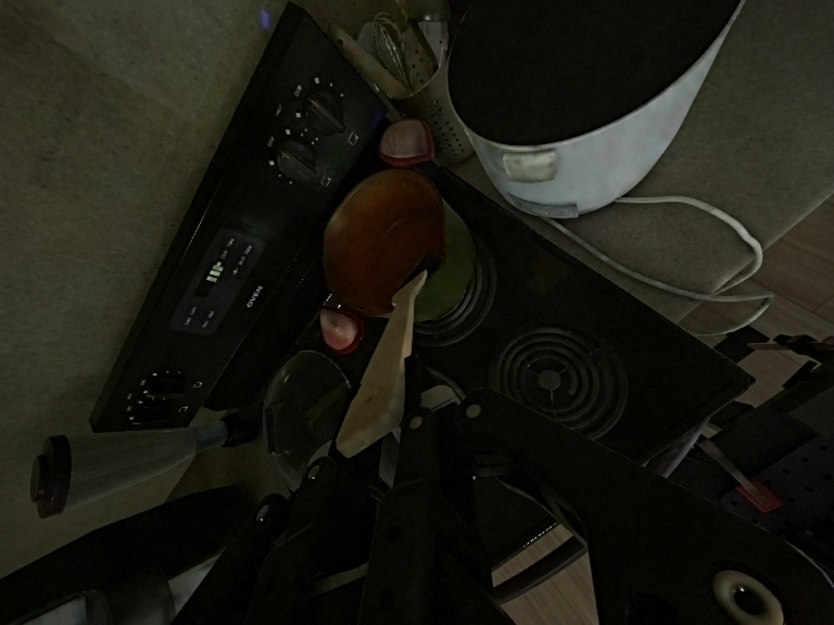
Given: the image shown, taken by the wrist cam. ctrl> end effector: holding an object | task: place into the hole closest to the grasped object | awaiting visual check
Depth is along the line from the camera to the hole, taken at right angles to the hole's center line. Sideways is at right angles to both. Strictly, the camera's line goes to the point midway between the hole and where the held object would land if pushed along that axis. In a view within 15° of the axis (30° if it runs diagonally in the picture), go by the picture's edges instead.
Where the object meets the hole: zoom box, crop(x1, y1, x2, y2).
crop(310, 200, 490, 380)
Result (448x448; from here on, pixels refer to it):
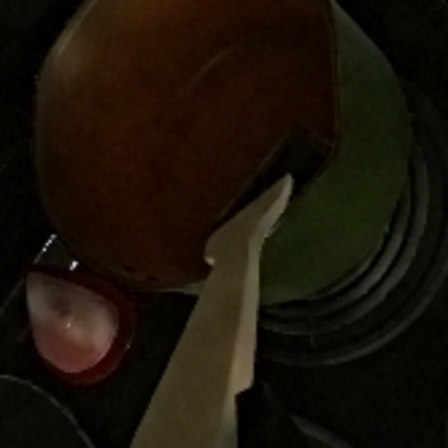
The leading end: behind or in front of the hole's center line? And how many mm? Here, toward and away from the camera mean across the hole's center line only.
In front, 4.5 mm
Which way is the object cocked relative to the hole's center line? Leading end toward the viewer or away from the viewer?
Away
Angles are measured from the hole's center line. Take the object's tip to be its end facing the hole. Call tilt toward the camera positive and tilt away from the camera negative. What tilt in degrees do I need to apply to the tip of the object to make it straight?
+10°
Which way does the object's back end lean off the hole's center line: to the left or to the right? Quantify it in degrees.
Right, 1°
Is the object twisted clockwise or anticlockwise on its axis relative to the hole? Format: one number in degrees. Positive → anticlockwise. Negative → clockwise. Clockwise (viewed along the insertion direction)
-13
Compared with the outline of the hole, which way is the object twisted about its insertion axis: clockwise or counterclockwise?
It's twisted clockwise.
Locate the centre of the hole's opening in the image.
(259, 186)
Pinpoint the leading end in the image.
(252, 204)
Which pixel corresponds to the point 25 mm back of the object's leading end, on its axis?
(249, 212)
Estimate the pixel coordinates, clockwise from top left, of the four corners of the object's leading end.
(218, 228), (284, 176), (286, 179), (220, 231)
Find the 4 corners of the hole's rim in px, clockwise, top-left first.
(285, 149), (290, 154), (235, 220), (230, 216)
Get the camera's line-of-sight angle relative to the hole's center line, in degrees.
19°
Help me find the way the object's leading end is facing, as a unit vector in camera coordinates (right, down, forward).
[0.03, -0.28, 0.96]
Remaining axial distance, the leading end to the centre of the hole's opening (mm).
Can't tell exactly from this far: probably 27 to 71 mm. A closer look would help.
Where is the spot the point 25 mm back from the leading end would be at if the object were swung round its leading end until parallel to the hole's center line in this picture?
(245, 219)
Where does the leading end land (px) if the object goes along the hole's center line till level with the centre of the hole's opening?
(261, 179)
